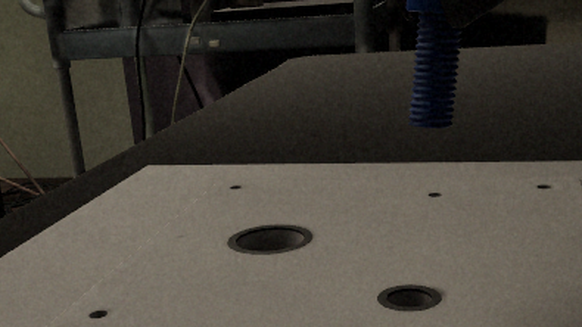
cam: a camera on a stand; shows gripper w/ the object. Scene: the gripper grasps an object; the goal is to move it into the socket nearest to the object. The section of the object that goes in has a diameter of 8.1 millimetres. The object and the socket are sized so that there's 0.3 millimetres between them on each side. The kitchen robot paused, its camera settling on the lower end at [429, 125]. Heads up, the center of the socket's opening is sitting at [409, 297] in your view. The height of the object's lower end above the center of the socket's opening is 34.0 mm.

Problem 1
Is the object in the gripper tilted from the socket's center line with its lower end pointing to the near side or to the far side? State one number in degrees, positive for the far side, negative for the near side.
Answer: -4
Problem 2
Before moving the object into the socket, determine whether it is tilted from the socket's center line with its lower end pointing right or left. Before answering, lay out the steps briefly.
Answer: Lower end at [429, 125]
20 mm back along its center line: [441, 14]
If it were straight, that would be at [427, 14]
The difference has a component of 13.8 px right
At about 5.74 px/mm, that's 13.8 / 5.74 = 2.4 mm
Its top leans asin(2.4 / 20) = 7° that way, so its lower end points left
Final answer: left
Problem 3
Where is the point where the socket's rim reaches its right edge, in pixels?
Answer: [432, 297]
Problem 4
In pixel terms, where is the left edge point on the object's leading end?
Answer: [407, 123]
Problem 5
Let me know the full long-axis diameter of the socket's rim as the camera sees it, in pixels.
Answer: 46
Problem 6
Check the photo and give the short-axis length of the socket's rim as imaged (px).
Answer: 19
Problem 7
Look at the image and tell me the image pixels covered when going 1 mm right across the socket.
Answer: 5.1
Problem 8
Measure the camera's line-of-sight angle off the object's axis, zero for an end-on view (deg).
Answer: 83
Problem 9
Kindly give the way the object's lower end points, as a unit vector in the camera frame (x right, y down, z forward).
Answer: [-0.05, 0.97, 0.25]
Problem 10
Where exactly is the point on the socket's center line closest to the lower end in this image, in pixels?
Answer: [404, 128]
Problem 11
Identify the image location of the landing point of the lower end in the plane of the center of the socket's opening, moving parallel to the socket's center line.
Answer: [433, 293]
